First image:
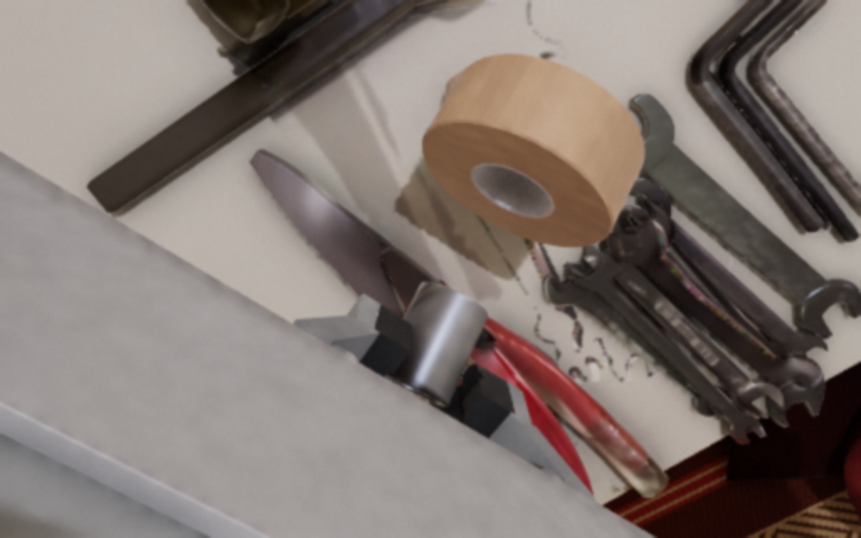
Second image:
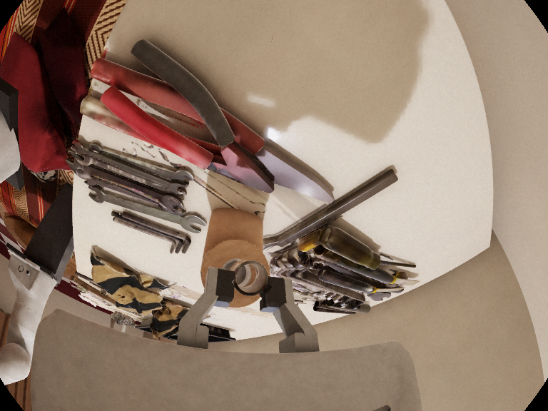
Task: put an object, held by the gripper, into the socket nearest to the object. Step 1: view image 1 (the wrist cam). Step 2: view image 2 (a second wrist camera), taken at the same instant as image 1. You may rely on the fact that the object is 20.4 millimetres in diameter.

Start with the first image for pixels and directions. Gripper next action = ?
Tilt the object's tail end 3 degrees to the left, pivoting on its leading end. Move the object 2 mm nearer to the camera. Then push it straight in.
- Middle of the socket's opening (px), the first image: (511, 191)
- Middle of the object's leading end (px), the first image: (454, 298)
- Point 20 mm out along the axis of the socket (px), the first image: (479, 251)
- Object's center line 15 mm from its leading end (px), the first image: (430, 349)
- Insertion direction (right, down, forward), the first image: [0.48, -0.85, 0.24]
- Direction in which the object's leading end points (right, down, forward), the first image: [0.43, -0.87, 0.25]
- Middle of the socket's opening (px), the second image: (236, 274)
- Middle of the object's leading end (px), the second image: (244, 274)
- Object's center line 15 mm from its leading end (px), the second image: (247, 276)
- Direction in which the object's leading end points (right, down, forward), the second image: [-0.27, 0.22, 0.94]
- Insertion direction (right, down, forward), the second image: [-0.33, 0.23, 0.92]
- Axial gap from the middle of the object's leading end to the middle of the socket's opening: 34 mm
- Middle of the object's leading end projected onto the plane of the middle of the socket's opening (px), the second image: (235, 271)
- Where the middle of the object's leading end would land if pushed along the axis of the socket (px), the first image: (510, 195)
